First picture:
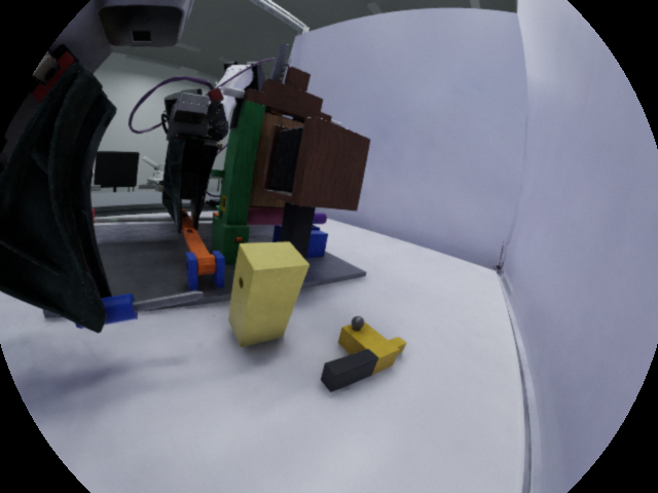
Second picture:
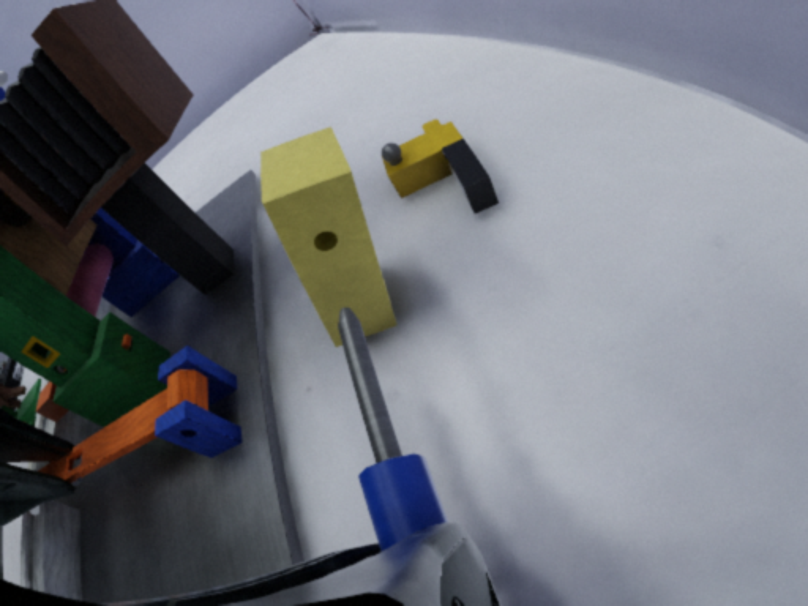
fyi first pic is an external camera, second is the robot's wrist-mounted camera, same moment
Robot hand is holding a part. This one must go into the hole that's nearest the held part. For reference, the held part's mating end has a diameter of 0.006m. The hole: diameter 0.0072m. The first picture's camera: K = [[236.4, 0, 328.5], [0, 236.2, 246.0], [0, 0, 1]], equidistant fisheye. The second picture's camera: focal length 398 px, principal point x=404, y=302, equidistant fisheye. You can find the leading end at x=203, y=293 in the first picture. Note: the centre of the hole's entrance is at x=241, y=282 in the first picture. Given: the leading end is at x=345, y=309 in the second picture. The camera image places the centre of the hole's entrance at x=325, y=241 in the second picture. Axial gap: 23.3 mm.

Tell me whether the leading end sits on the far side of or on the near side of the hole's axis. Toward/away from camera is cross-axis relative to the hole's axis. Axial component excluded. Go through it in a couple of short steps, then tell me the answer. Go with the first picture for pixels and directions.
The first picture: leading end at x=203, y=293, hole at x=241, y=282
The second picture: leading end at x=345, y=309, hole at x=325, y=241
Let g be the gap along the axis, d the offset away from the first picture's camera, and s the offset downward in the first picture
s ≈ 4.0 mm
In the first picture it looks 23.5 mm out along the axis: 0.94 g + 0.33 d = 23.5
In the second picture it looks 0.1 mm across the axis (right is positive): -0.65 d + 0.76 s = 0.1
Solving: g = 23.4 mm, d = 4.5 mm
So: far side
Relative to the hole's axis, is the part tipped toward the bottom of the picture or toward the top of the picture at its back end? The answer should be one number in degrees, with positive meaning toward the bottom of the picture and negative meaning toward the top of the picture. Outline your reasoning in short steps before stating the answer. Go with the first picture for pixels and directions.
Leading end at x=203, y=293
50 mm back along its center line: x=123, y=308
If it were straight, that would be at x=120, y=301
The difference has a component of 7.1 px toward the bottom of the picture
At about 1.85 px/mm, that's 7.1 / 1.85 = 3.8 mm
Its back end leans asin(3.8 / 50) = 4° that way, so its leading end points toward the top of the picture
So: 4
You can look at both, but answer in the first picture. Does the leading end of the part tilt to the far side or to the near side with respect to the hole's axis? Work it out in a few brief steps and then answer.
If it were straight, the part would be seen about 80° from end-on
It's seen about 86° from end-on
Its back end leans 86 - 80 = 6° to the far side, so its leading end points to the near side
So: near side
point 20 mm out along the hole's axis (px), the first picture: x=209, y=286
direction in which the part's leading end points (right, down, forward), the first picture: [0.80, -0.13, 0.59]
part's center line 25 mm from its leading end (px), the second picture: x=369, y=393
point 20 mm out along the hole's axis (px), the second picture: x=337, y=285
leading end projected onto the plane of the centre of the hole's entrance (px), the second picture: x=330, y=256
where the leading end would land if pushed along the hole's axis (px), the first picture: x=239, y=289
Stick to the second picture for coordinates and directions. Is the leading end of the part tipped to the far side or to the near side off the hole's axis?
near side
